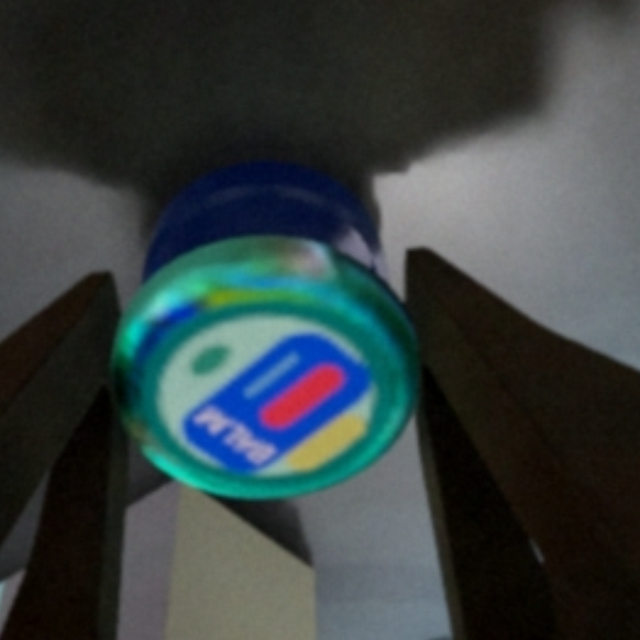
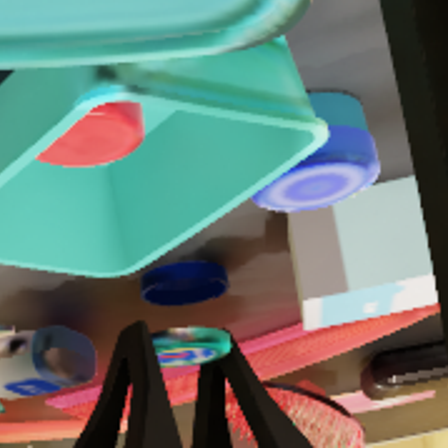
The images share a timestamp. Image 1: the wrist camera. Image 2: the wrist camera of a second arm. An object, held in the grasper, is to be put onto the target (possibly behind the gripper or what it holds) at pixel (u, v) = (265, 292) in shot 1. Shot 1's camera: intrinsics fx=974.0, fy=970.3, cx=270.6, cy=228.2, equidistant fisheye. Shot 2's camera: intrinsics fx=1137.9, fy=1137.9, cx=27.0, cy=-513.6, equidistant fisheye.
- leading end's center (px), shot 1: (266, 363)
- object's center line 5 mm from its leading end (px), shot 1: (266, 391)
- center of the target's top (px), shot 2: (184, 292)
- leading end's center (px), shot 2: (182, 341)
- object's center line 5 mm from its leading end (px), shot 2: (182, 352)
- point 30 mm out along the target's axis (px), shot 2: (192, 360)
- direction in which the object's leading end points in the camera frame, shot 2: [0.01, -0.50, 0.87]
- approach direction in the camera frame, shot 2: [-0.02, -0.50, 0.87]
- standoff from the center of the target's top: 20.2 mm
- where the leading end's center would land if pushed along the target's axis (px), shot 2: (177, 295)
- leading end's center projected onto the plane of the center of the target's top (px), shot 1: (268, 268)
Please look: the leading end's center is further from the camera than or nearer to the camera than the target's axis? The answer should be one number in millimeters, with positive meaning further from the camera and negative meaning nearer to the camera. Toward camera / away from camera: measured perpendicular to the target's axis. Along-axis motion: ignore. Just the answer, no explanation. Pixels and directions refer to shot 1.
-4.2
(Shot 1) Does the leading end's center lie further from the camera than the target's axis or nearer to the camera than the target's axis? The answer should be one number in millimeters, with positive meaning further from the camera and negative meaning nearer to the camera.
-4.2
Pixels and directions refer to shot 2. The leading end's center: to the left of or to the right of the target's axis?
left
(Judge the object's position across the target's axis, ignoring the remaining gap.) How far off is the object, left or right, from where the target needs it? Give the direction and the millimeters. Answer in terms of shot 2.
2.9 mm left
